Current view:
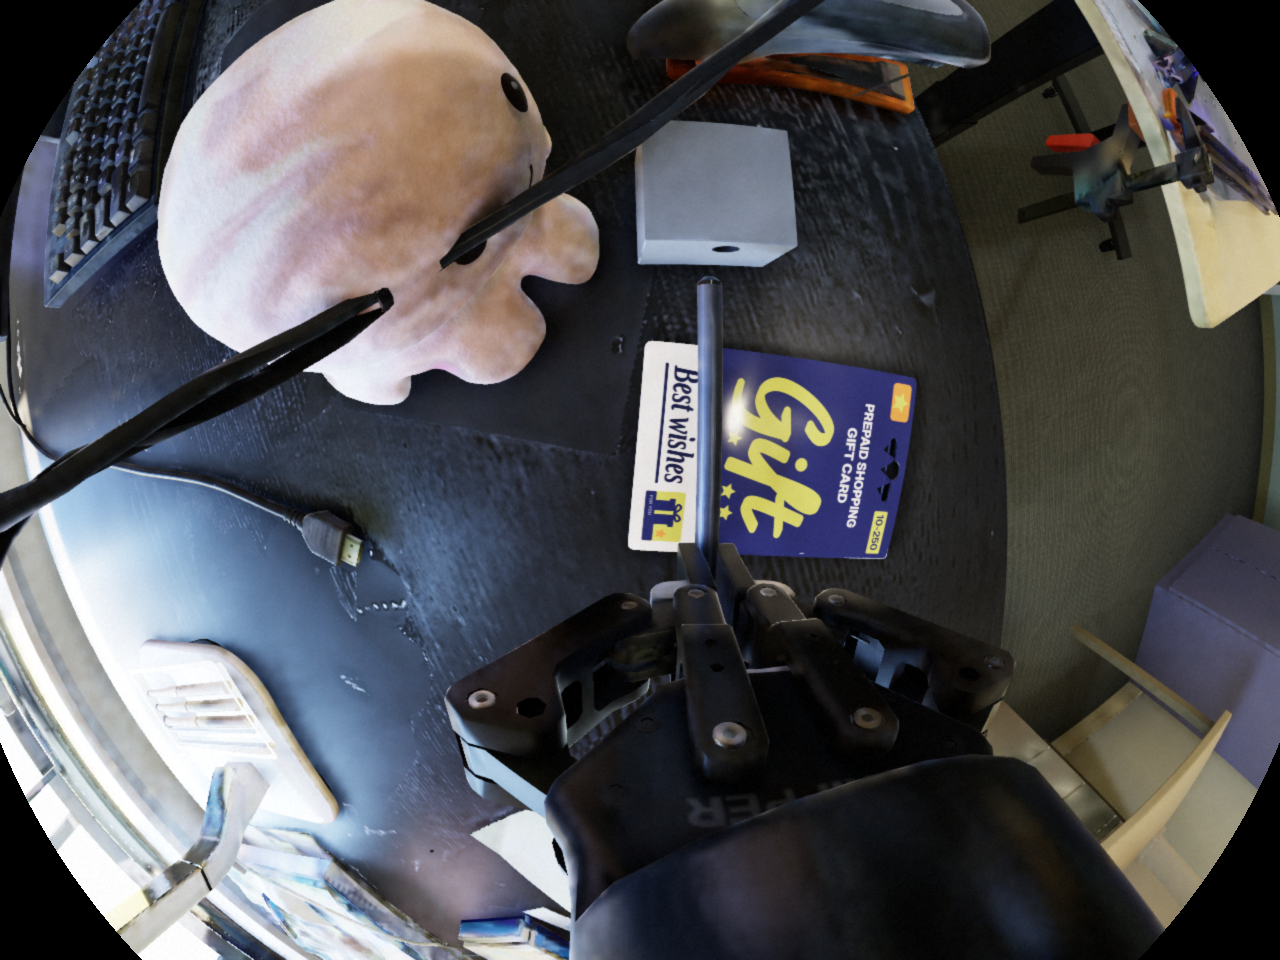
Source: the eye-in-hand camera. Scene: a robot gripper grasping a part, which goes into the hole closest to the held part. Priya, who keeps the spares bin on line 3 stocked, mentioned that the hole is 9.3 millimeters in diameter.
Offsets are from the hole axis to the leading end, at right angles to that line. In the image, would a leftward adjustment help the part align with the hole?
No

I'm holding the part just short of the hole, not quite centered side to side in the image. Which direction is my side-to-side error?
Leftward.

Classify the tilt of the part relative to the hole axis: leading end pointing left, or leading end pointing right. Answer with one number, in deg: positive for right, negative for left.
1

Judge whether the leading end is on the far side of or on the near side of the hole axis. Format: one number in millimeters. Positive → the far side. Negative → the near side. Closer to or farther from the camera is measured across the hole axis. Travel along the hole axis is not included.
-15

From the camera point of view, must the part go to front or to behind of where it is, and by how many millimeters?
To behind, 15 mm

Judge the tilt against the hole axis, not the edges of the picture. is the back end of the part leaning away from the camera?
no

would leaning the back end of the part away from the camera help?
yes
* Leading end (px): (709, 276)
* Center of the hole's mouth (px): (725, 249)
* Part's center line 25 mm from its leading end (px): (710, 348)
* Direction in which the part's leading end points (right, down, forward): [0.00, -0.99, -0.16]
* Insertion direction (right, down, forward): [-0.03, -0.97, -0.24]

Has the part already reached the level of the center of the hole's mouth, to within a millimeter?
No
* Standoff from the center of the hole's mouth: 13 mm
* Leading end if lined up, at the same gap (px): (727, 283)
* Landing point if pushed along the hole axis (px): (707, 239)
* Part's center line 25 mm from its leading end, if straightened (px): (711, 348)
